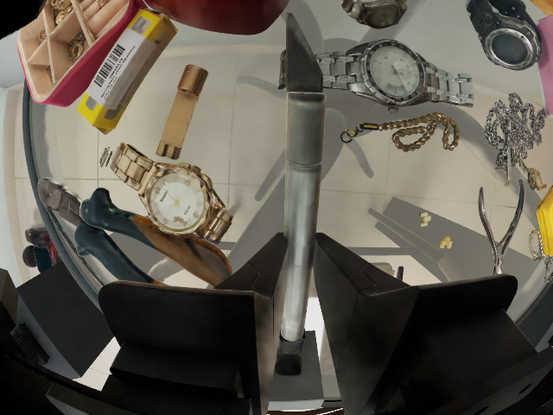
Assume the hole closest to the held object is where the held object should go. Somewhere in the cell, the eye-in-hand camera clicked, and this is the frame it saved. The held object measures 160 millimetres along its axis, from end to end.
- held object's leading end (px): [290, 345]
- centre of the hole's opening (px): [288, 364]
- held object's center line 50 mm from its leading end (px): [295, 287]
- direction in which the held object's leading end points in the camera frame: [-0.01, 0.89, 0.46]
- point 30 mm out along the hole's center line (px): [291, 340]
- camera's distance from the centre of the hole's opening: 18.0 cm
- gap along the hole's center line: 21 mm
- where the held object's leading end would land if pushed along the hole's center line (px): [288, 361]
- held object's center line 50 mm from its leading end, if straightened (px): [297, 289]

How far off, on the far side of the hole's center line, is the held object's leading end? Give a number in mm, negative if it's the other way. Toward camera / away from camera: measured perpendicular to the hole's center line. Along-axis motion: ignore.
2

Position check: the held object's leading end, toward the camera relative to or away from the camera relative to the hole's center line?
away

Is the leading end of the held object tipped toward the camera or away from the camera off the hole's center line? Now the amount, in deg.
toward, 1 degree
